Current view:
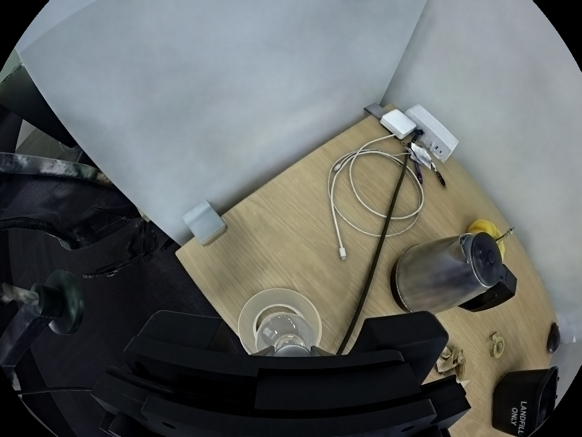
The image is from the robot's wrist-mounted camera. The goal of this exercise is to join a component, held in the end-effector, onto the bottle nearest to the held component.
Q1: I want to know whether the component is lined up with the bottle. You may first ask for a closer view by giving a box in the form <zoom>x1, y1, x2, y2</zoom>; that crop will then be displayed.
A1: <zoom>250, 320, 350, 420</zoom>
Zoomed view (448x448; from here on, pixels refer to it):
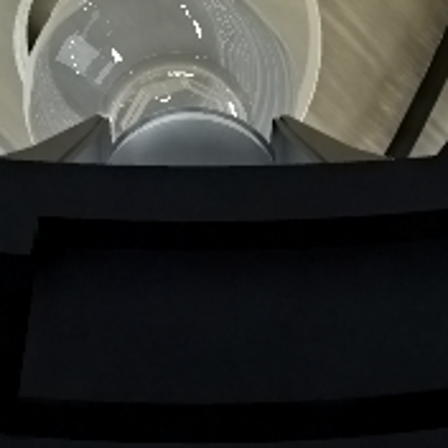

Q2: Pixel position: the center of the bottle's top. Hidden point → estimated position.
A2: (182, 136)

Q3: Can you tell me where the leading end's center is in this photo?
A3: (190, 195)

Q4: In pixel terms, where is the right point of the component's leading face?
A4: (286, 192)

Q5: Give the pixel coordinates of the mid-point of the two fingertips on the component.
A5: (184, 137)

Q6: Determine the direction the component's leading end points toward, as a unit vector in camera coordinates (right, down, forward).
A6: [0.01, 0.48, 0.88]

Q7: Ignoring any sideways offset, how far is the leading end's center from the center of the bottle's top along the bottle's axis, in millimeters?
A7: Hard to tell from nearly end-on: probably 29 to 49 mm. A side view would settle it.

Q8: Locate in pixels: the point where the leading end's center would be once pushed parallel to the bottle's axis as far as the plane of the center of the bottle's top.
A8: (171, 153)

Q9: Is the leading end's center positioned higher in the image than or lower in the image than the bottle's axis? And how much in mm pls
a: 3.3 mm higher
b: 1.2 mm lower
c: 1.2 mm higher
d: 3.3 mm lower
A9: d

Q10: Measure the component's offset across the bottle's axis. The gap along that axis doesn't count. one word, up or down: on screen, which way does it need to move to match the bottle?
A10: up

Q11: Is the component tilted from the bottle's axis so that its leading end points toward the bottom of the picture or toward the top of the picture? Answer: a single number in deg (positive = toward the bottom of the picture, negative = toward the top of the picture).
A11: 5

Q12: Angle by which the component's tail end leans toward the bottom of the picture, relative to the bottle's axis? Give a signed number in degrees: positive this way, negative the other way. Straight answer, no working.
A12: -5

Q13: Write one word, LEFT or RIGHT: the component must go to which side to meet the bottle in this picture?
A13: RIGHT

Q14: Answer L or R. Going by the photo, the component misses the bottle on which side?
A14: L

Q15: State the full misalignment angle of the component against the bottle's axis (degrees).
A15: 8
